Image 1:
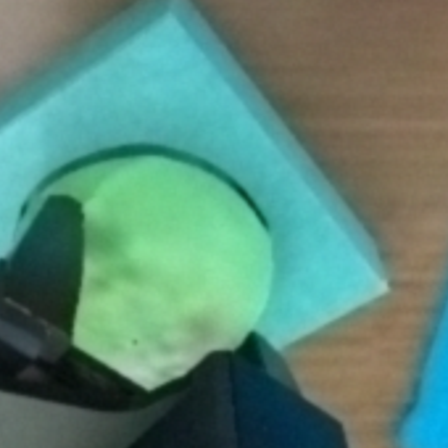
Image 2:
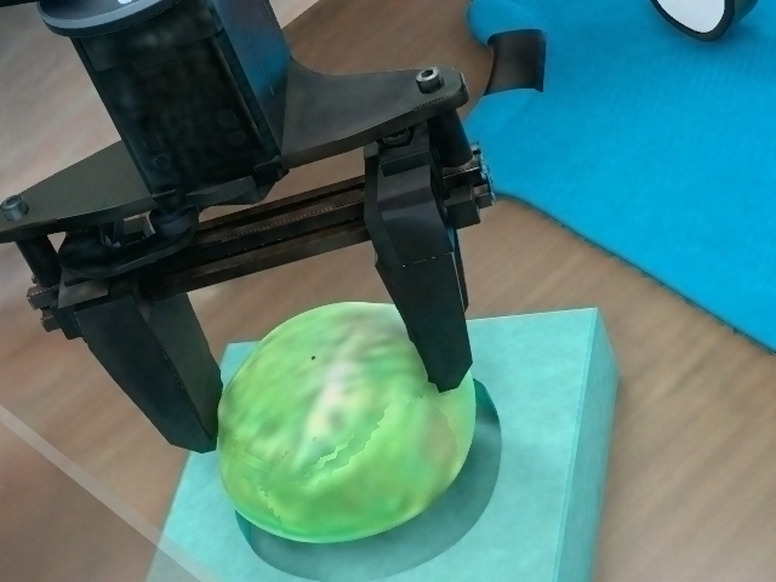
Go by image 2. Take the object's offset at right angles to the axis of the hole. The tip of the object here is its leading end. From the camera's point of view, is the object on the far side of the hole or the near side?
The far side
